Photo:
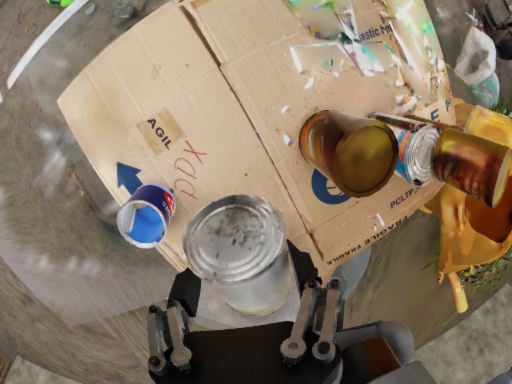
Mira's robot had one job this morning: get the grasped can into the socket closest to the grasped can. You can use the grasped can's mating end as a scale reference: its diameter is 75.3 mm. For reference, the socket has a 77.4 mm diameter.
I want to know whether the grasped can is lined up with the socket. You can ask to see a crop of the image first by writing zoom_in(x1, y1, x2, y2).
zoom_in(180, 190, 350, 360)
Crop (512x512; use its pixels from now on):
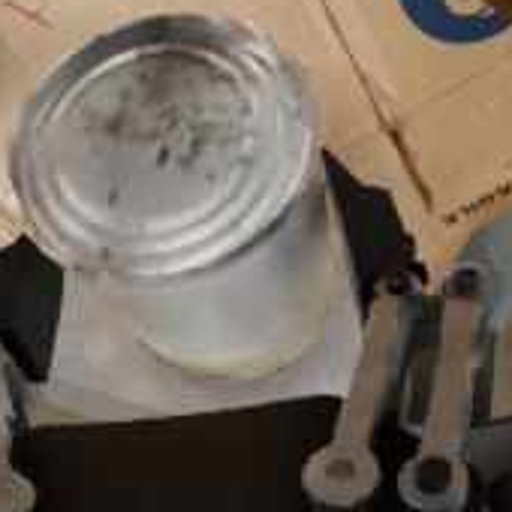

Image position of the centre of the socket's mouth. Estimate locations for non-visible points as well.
(224, 291)

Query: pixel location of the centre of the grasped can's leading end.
(228, 278)

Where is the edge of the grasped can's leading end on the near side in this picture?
(207, 382)

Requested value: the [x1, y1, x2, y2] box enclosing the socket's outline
[123, 208, 322, 383]

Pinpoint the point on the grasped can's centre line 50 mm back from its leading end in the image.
(199, 217)

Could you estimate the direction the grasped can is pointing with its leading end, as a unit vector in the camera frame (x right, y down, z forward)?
[0.16, 0.68, 0.71]

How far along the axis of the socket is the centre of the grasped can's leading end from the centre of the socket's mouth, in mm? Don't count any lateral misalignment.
Hard to tell at this size: roughly 7 to 35 mm. A closer look would help.

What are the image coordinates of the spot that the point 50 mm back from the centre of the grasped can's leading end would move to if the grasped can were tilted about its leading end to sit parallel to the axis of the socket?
(244, 205)

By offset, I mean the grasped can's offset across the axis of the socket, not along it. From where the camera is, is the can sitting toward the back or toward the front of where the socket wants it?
front

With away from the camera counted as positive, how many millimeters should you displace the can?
8.3 mm

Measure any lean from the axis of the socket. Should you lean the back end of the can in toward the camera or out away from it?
away

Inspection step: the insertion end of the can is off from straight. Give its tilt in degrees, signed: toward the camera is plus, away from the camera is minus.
-6.9°

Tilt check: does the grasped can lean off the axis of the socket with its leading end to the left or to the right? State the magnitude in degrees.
Right, 13.2°

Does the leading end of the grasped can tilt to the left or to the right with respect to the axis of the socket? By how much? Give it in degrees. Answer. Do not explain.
Right, 13.2°
